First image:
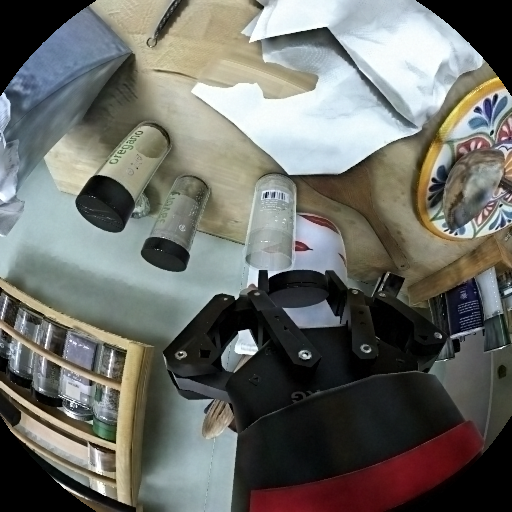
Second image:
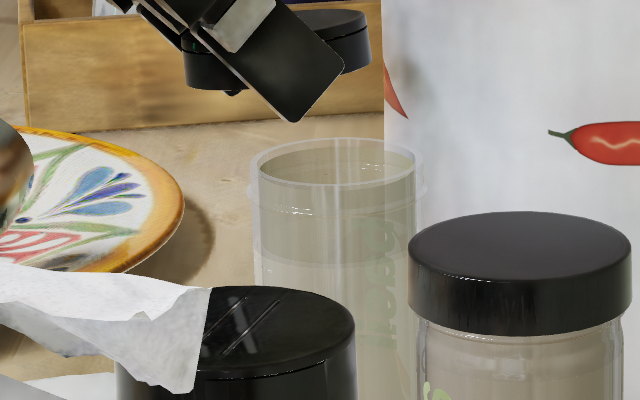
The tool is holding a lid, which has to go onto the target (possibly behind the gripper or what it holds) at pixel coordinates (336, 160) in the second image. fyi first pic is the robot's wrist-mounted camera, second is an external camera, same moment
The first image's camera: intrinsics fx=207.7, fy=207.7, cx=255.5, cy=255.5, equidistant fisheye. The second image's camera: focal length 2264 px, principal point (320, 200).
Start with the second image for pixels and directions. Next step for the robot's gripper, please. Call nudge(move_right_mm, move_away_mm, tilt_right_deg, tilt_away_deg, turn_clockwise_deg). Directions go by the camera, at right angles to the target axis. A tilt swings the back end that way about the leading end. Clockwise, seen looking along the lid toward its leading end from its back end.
nudge(14.5, -21.2, 5, -5, 0)
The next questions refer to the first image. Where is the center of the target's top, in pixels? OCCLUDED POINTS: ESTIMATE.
(268, 263)
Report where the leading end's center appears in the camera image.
(296, 283)
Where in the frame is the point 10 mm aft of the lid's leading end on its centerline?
(297, 295)
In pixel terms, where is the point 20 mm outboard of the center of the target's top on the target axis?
(265, 284)
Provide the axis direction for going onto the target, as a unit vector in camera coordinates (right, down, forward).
[0.13, -0.87, 0.47]
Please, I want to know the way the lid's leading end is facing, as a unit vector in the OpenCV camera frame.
[0.01, -0.85, 0.52]
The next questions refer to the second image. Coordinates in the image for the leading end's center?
(279, 71)
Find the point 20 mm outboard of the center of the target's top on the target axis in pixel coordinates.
(333, 87)
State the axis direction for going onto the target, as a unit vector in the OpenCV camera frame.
[0.03, 0.95, 0.30]
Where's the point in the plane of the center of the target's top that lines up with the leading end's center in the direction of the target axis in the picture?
(281, 141)
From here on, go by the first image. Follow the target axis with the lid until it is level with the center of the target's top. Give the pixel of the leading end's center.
(297, 262)
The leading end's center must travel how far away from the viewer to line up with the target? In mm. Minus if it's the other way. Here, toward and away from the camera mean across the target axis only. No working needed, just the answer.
+5.6
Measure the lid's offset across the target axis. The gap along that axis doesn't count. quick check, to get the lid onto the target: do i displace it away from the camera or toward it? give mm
away from the camera, 5.6 mm
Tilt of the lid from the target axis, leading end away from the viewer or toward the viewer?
away
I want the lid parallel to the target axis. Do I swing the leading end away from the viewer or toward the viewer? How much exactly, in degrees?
2.8° toward
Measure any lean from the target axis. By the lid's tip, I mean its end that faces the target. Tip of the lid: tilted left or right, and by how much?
Left by 6.7°
